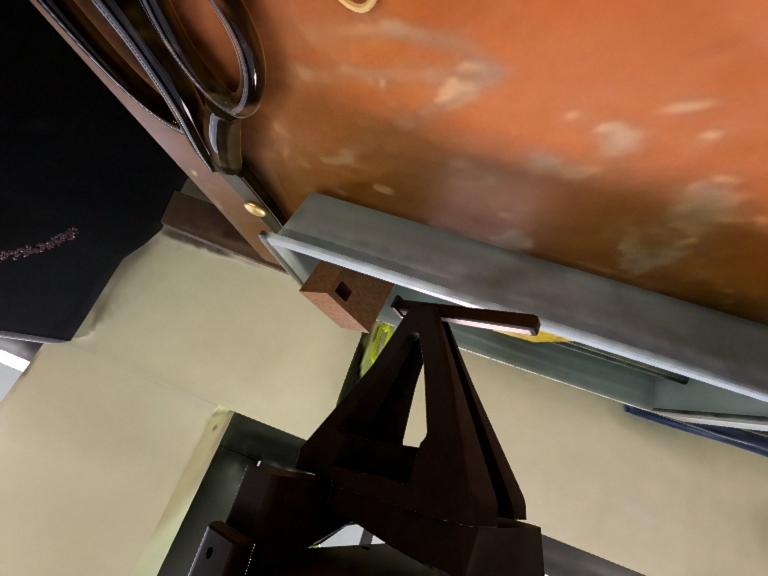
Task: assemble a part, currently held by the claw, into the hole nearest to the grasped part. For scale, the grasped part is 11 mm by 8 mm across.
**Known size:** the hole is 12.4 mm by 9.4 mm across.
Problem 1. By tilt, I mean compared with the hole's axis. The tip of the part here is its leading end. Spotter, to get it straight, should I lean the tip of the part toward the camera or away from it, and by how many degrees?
Toward the camera, 2°
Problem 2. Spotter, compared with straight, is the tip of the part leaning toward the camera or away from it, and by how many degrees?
Away from the camera, 2°
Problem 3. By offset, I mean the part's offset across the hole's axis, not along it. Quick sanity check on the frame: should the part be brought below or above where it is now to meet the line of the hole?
Above
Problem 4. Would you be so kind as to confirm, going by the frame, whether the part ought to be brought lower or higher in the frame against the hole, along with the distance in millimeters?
Higher, 6.4 mm
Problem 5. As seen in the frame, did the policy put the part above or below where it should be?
Below
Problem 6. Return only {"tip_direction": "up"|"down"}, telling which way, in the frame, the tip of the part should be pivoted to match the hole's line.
{"tip_direction": "down"}
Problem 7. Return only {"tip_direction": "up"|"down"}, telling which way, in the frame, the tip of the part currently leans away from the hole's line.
{"tip_direction": "up"}
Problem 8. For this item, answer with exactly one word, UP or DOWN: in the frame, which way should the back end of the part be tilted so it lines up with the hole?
UP
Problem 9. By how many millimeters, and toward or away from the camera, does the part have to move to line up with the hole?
6.9 mm away from the camera.
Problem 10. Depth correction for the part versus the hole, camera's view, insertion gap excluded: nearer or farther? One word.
farther
